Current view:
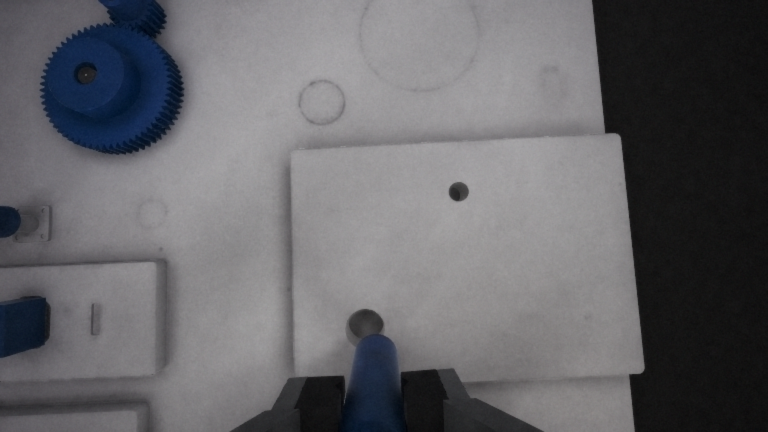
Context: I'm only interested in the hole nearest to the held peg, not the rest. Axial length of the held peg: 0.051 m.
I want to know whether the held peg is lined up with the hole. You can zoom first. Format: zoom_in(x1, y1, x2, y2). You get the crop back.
zoom_in(300, 262, 470, 432)
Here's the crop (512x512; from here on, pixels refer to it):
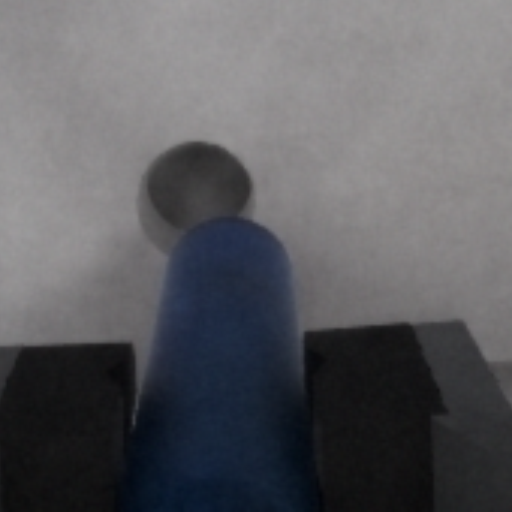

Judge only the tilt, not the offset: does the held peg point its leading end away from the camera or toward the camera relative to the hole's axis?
toward

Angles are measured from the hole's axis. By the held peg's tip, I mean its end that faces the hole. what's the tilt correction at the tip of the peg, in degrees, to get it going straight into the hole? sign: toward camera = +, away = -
-4°

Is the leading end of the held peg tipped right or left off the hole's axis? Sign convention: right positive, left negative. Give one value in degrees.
-1

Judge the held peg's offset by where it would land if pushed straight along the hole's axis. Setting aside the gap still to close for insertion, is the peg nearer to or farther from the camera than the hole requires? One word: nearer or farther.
farther

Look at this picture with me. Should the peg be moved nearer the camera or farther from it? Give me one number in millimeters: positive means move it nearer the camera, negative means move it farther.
+3.4 mm

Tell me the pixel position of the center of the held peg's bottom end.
(228, 279)

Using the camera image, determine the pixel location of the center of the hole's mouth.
(196, 202)

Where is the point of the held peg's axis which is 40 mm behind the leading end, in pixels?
(221, 491)

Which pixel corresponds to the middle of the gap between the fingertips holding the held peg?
(221, 405)

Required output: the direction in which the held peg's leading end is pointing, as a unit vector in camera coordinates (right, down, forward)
[-0.01, 0.01, 1.00]

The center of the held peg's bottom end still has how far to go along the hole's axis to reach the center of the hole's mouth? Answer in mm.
18.8 mm

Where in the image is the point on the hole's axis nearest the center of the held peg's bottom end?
(186, 244)

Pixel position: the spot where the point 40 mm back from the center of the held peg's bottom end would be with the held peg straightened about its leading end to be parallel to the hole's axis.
(215, 456)

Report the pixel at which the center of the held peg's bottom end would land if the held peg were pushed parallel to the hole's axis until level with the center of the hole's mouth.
(232, 232)

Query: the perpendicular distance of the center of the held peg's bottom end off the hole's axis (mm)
6.7 mm
